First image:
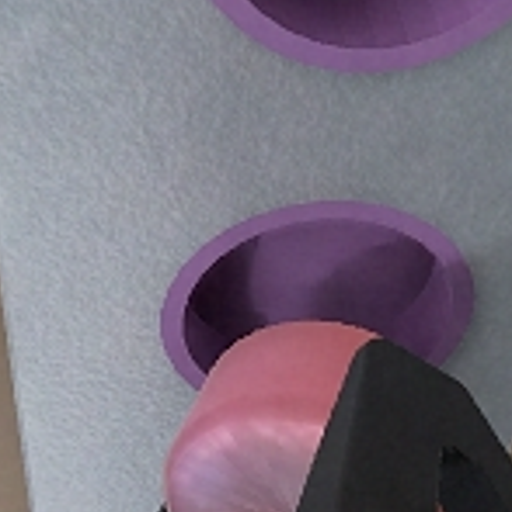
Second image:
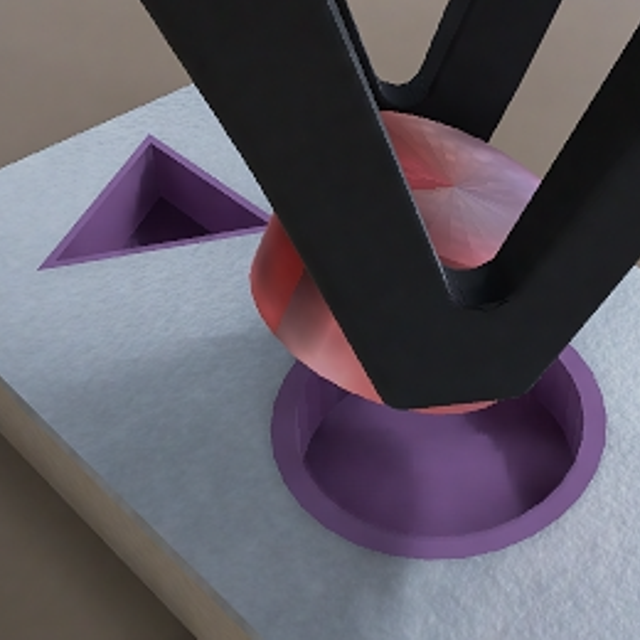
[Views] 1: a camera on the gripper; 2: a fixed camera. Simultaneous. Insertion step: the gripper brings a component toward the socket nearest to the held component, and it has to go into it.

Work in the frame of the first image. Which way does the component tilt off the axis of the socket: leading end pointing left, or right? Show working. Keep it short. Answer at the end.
Leading end at (331, 431)
10 mm back along its center line: (312, 484)
If it were straight, that would be at (343, 498)
The difference has a component of 27.3 px left
At about 8.71 px/mm, that's 27.3 / 8.71 = 3.1 mm
Its tail end leans asin(3.1 / 10) = 18° that way, so its leading end points right
Answer: Right
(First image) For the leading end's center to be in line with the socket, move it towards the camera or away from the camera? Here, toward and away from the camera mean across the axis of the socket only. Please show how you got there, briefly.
The first image: leading end at (331, 431), socket at (319, 321)
The second image: leading end at (391, 309), socket at (440, 411)
Let g be the gap along the axis, d the offset away from the first image's camera, and s the offset to the right in the first image
s ≈ -1.0 mm
In the first image it looks 13.5 mm out along the axis: 0.72 g + 0.69 d = 13.5
In the second image it looks -5.8 mm across the axis (right is positive): -0.88 d - 0.47 s = -5.8
Solving: g = 11.9 mm, d = 7.1 mm
Answer: Towards
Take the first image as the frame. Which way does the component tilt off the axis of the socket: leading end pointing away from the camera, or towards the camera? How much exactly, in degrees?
Away, 16°
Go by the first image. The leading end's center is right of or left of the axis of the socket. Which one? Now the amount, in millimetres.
Left, 1.0 mm
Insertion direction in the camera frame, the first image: [-0.13, -0.75, 0.65]
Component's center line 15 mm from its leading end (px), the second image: (445, 201)
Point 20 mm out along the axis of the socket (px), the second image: (444, 283)
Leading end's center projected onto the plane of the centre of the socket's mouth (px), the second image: (392, 382)
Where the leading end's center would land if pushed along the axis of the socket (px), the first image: (318, 360)
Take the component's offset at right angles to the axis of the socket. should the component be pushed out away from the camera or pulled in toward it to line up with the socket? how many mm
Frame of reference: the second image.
pulled in toward the camera, 4.5 mm
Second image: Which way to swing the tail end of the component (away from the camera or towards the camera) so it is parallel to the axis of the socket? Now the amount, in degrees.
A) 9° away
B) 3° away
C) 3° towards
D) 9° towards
D
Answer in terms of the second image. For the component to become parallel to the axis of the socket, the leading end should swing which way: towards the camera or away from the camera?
Away
